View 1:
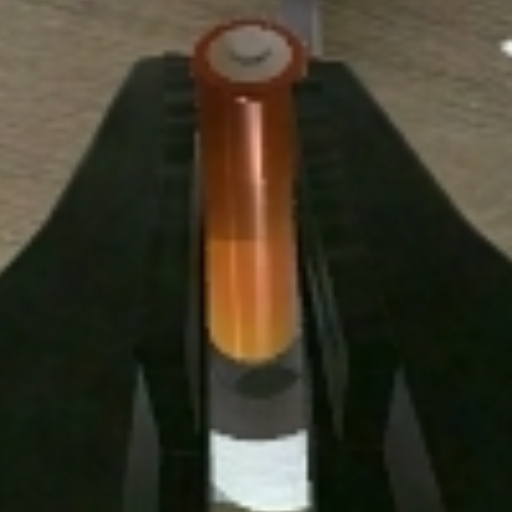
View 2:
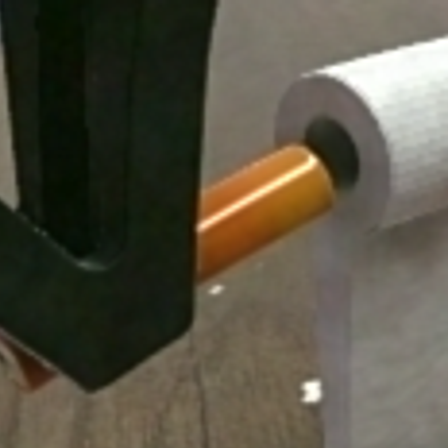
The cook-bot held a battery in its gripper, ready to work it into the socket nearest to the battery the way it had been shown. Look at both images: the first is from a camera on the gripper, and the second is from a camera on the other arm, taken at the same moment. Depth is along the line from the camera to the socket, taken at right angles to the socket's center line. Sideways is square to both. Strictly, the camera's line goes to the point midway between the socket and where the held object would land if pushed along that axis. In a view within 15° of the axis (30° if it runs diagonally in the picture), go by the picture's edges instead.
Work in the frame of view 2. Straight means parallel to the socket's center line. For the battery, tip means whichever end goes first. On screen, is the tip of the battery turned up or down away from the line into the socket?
up
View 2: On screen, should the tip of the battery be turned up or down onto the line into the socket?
down
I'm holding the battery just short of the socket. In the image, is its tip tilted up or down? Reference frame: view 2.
Up
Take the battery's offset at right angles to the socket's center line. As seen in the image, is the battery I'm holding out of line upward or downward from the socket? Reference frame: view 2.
downward
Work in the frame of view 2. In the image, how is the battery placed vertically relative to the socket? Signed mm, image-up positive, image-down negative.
-1.9 mm
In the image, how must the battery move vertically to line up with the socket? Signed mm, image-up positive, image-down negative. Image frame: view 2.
+1.9 mm
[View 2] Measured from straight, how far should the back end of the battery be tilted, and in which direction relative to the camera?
7.7°, toward the camera
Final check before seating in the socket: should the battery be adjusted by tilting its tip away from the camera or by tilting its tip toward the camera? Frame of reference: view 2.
It should be adjusted by tilting its tip 7.7° away from the camera.
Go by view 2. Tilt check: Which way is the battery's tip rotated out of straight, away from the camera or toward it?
The tip is rotated 7.7° toward the camera.
